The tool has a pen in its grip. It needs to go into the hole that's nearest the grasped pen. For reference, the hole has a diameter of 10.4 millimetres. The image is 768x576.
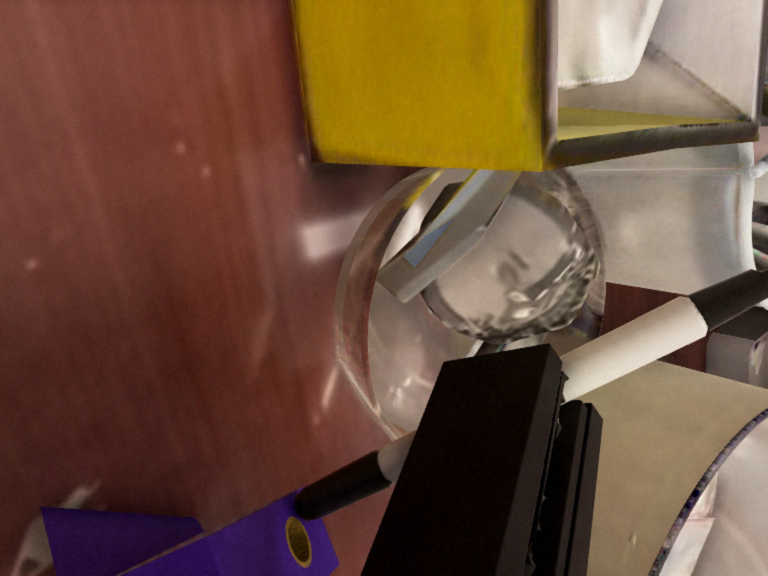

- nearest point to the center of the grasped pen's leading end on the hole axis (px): [304, 539]
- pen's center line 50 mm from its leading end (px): [459, 430]
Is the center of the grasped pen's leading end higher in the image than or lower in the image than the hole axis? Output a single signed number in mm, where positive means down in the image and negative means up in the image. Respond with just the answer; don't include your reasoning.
-8
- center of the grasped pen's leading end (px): [301, 508]
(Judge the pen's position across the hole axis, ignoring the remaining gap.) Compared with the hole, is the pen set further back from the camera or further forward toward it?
Further back
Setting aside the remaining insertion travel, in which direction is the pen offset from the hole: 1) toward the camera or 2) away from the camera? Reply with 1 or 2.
2
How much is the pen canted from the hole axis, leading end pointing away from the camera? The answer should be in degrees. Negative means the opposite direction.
10
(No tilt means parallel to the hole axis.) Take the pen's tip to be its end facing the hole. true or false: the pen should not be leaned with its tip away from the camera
true
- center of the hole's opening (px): [298, 541]
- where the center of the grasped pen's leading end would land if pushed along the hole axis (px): [296, 510]
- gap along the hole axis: 2 mm
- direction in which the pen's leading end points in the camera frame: [-0.82, 0.49, 0.30]
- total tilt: 10°
